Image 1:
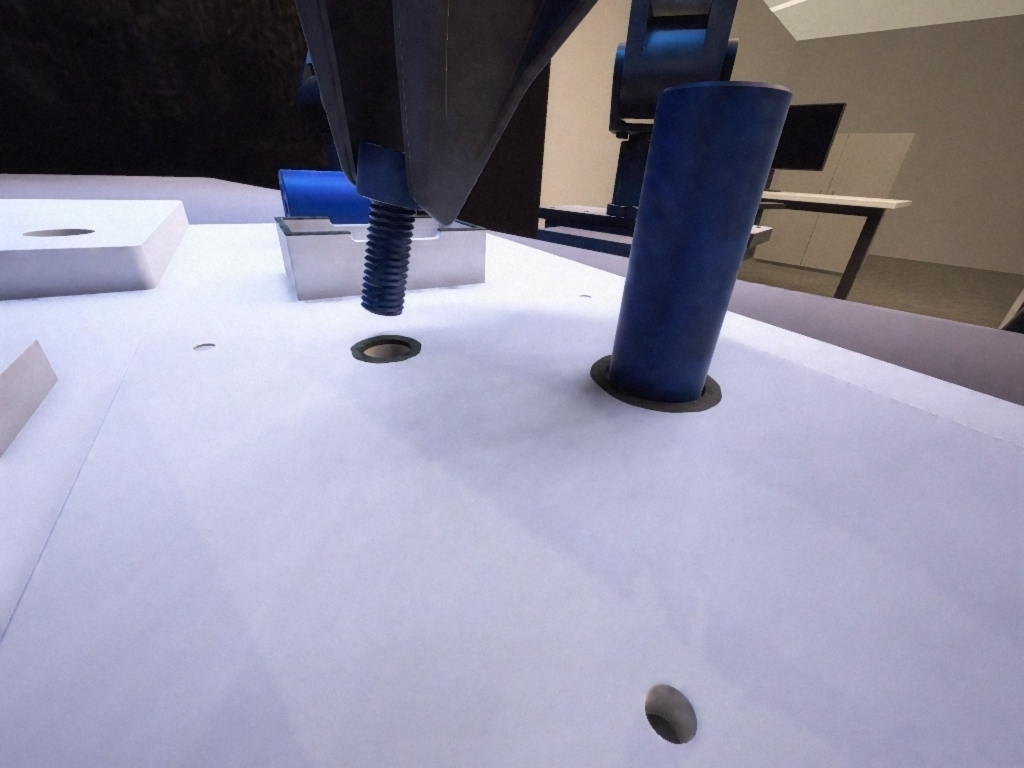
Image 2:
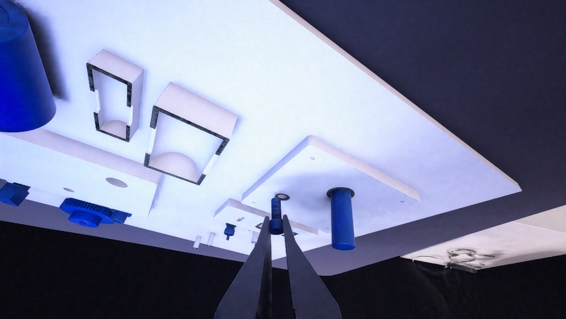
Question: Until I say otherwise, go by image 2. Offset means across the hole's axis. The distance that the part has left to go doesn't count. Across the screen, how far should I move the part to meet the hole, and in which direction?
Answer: 5.1 mm to the right

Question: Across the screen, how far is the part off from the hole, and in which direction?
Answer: 5.1 mm to the left

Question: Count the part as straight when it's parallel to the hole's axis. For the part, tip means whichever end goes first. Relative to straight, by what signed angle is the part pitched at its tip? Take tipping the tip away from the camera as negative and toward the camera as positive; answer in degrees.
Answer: -7.0°

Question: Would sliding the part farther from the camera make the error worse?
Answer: No

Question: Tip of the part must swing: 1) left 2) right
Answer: 2

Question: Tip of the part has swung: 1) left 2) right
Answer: 1
